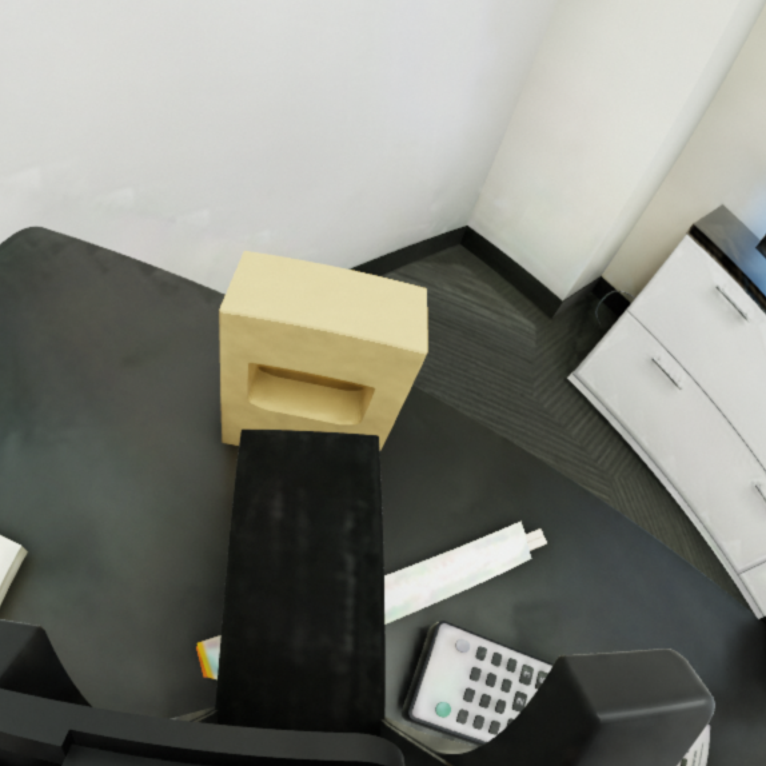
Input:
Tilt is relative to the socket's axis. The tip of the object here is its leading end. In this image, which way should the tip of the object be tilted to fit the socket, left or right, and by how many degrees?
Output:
Right, 7 degrees
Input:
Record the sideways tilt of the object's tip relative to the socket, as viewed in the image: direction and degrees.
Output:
Left, 7°
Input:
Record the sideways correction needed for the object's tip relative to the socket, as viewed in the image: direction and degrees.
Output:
Right, 7°
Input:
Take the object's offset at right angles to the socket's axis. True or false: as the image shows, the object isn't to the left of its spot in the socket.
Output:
True
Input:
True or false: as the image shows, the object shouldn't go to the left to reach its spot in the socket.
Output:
False
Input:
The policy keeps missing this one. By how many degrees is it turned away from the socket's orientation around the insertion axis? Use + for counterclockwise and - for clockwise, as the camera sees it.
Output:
7°
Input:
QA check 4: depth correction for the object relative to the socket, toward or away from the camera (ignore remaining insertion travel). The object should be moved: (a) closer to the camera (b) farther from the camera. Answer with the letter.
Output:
b
